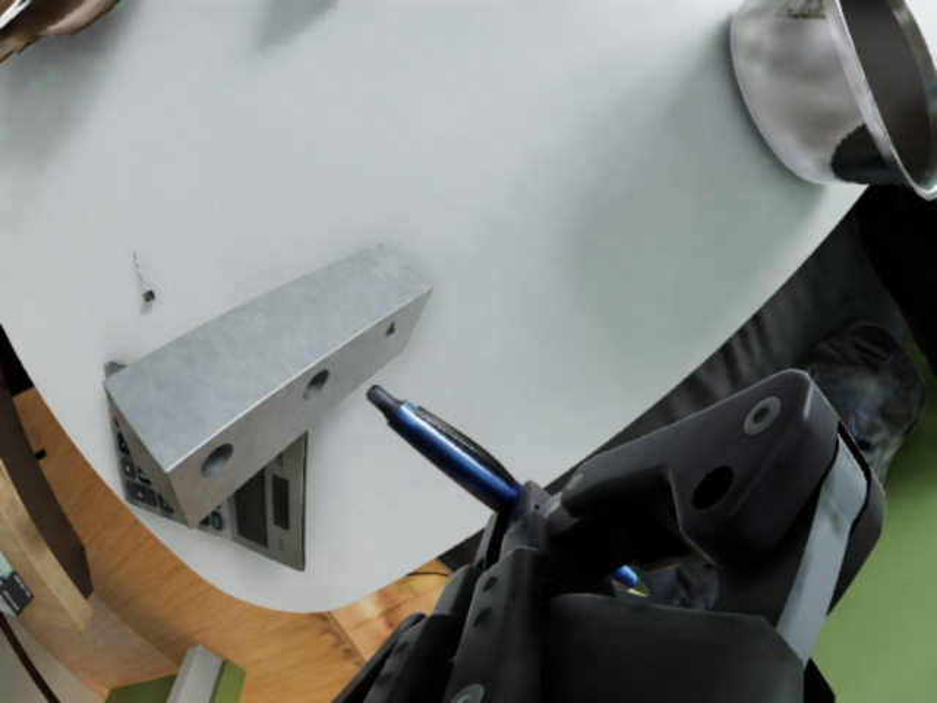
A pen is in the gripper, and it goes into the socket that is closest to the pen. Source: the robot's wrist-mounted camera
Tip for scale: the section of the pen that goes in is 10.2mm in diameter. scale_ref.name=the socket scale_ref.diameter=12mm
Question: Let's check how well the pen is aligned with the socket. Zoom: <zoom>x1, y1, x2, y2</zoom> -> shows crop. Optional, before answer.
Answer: <zoom>270, 260, 510, 500</zoom>
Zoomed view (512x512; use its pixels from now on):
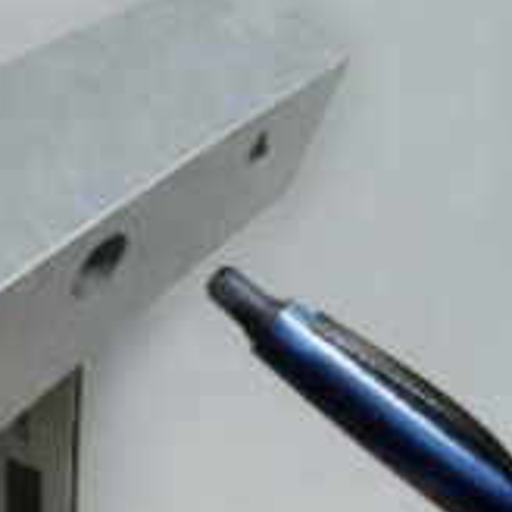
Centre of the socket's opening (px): (99, 266)
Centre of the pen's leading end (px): (212, 275)
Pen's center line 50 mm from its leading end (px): (469, 479)
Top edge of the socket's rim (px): (125, 234)
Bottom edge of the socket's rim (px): (74, 298)
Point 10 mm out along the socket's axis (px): (149, 309)
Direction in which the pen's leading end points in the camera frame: [-0.76, -0.64, -0.11]

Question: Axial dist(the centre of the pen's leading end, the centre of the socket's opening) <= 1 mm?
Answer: No
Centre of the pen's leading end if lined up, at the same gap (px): (166, 323)
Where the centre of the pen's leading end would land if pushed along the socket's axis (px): (146, 220)

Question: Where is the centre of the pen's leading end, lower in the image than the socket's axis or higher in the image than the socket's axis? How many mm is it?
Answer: Higher, 9.7 mm

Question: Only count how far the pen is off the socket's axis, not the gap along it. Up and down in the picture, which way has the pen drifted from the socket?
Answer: Up

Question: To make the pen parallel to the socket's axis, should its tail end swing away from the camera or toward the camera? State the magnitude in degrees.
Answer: Toward, 13 degrees

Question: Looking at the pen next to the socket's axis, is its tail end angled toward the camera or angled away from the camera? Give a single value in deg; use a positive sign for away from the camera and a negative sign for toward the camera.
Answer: +13

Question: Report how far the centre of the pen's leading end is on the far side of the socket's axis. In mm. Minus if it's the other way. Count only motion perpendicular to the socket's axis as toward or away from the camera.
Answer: +3.4
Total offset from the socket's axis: 10.2 mm
